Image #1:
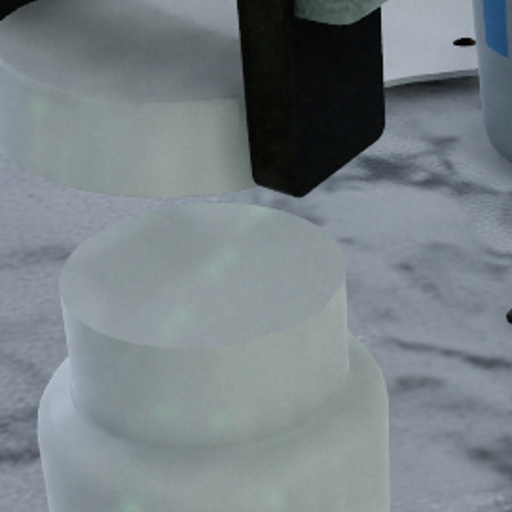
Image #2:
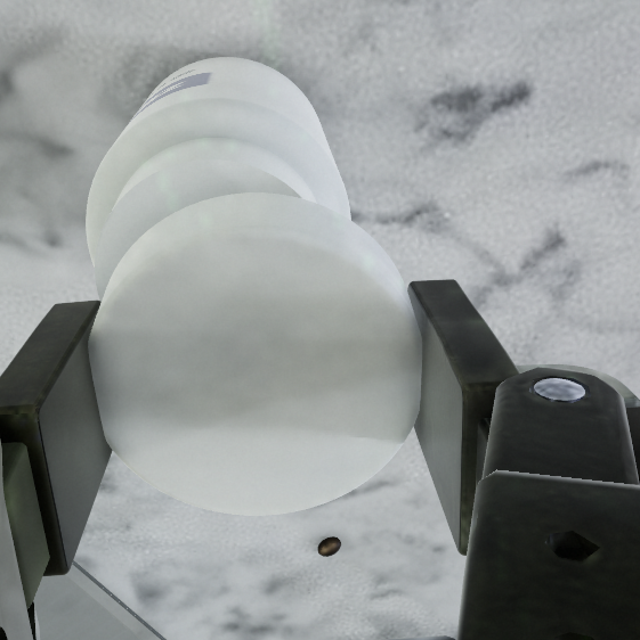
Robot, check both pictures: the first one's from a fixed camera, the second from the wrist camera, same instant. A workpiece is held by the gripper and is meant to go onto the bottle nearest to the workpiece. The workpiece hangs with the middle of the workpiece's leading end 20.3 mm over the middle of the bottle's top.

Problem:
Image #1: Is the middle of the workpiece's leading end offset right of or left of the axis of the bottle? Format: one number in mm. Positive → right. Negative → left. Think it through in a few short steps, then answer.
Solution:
Leading end at [168, 125], bottle at [204, 269]
Gap along the axis ≈ 20.3 mm
Pushed straight on, it lands at [179, 247]
Its miss has a component of 22.8 px left
Scale that way ≈ 7.0 px/mm
Offset = 22.8 / 7.0 = 3.3 mm
Answer: -3.3
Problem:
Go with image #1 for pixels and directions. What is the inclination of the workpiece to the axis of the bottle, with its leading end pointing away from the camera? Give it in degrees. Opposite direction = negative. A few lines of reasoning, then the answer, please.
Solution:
If it were straight, the workpiece would be seen about 63° from end-on
It's seen about 66° from end-on
Its back end leans 66 - 63 = 3° away from the camera, so its leading end points towards the camera
Answer: -3
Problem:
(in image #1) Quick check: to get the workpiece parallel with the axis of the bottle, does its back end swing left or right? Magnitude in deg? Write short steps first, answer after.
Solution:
Leading end at [168, 125]
10 mm back along its center line: [166, 60]
If it were straight, that would be at [162, 61]
The difference has a component of 4.3 px right
At about 7.39 px/mm, that's 4.3 / 7.39 = 0.6 mm
Its back end leans asin(0.6 / 10) = 3° that way, so its leading end points left
Answer: left, 3°
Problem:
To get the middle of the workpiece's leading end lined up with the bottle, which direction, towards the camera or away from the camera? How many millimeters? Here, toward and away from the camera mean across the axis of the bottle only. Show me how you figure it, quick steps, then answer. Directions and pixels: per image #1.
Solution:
Image #1: leading end at [168, 125], bottle at [204, 269]
Image #2: leading end at [257, 340], bottle at [214, 277]
Let g be the gap along the axis, d the offset away from image #1's camera, and s the offset to the right in image #1
s ≈ -3.3 mm
In image #1 it looks 20.9 mm out along the axis: 0.85 g + 0.52 d = 20.9
In image #2 it looks 7.4 mm across the axis (right is positive): 0.8 d - 0.6 s = 7.4
Solving: g = 20.4 mm, d = 6.8 mm
Answer: towards, 6.8 mm
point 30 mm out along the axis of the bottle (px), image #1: [188, 82]
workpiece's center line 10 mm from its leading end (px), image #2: [256, 375]
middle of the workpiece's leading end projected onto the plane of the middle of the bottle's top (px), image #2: [256, 289]
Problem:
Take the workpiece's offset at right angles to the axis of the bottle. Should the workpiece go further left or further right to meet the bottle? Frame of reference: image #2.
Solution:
left
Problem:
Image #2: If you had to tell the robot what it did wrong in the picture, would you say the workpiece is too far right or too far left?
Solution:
I'd say it's too far right.
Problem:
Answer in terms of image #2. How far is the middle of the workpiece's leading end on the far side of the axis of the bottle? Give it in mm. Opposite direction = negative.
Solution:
+2.0
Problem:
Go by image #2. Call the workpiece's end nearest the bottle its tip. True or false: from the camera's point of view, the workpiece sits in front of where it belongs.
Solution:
False
